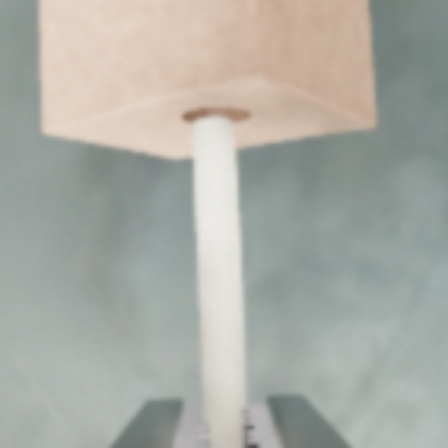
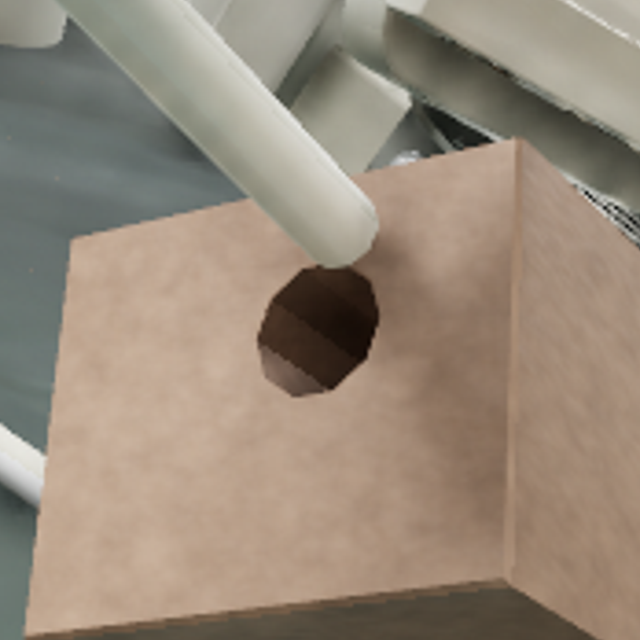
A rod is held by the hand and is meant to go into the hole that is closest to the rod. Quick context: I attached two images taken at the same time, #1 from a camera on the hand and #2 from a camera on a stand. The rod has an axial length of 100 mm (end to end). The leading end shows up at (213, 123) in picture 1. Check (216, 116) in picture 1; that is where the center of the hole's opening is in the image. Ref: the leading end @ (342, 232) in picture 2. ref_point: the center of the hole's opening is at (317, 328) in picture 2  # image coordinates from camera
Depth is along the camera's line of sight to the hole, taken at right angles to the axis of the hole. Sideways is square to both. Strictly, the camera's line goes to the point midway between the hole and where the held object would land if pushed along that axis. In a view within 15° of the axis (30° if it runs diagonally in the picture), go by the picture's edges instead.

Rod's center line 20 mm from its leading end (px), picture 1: (219, 272)
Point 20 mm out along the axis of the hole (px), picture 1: (221, 258)
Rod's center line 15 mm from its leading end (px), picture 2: (227, 112)
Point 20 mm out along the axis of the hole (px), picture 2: (138, 202)
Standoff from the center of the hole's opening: 3 mm
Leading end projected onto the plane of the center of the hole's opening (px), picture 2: (362, 248)
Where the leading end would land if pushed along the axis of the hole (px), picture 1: (212, 104)
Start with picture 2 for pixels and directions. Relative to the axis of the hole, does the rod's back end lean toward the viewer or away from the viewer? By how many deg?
0 degrees
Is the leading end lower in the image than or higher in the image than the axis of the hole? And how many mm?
6 mm higher
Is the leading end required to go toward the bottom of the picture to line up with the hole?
Yes
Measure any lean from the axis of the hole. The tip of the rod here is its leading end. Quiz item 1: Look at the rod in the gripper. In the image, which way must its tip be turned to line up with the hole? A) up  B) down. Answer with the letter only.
A
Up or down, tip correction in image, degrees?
Up 5°
